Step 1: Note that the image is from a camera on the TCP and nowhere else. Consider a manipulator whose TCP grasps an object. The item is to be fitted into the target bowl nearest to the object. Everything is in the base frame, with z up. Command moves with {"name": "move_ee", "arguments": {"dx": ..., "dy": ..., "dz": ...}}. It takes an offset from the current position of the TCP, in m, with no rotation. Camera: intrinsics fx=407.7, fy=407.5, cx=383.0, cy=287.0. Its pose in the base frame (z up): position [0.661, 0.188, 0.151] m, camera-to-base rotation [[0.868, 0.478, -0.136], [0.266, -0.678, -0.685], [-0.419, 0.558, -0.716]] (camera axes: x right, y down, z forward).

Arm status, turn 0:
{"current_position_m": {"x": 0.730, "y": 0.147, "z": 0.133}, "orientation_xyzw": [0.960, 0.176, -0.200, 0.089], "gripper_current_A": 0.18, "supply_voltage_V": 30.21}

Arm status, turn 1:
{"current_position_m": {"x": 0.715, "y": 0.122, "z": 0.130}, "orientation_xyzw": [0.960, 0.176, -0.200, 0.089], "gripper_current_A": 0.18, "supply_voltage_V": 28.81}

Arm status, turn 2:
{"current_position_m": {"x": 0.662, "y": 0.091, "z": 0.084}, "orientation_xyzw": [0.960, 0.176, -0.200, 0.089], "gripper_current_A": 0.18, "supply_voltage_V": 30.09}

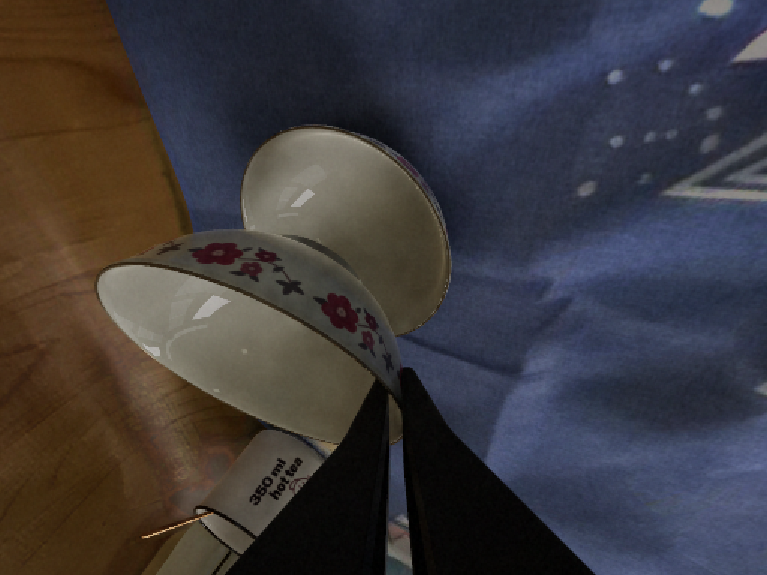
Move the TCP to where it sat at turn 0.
{"name": "move_ee", "arguments": {"dx": 0.068, "dy": 0.056, "dz": 0.049}}
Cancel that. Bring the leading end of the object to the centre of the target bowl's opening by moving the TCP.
{"name": "move_ee", "arguments": {"dx": -0.003, "dy": -0.005, "dz": -0.024}}
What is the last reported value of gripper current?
0.18 A
